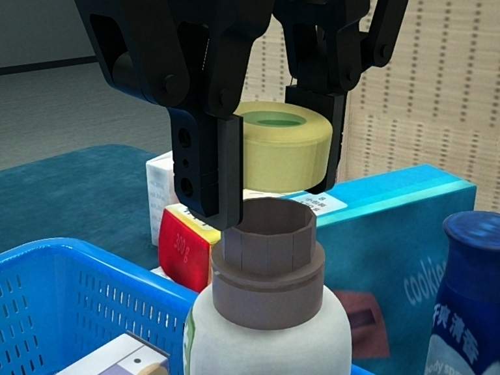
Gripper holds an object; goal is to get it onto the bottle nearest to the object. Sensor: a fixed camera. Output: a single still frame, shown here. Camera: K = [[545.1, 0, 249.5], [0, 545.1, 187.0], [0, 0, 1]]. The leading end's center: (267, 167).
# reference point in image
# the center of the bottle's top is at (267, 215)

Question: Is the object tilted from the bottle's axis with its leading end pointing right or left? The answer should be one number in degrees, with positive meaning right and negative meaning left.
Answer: -5.1
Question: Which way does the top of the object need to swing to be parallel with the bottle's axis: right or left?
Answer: Left
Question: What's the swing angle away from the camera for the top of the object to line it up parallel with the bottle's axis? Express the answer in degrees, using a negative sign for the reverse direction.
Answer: 4.9
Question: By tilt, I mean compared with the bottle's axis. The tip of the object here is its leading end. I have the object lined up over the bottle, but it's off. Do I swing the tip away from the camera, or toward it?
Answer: Toward the camera.
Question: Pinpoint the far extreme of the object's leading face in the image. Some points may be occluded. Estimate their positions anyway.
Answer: (268, 145)
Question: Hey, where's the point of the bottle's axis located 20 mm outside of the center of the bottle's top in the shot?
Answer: (268, 162)
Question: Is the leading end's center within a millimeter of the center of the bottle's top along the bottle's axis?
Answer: No
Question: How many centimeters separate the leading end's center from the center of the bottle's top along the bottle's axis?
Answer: 1.8 cm
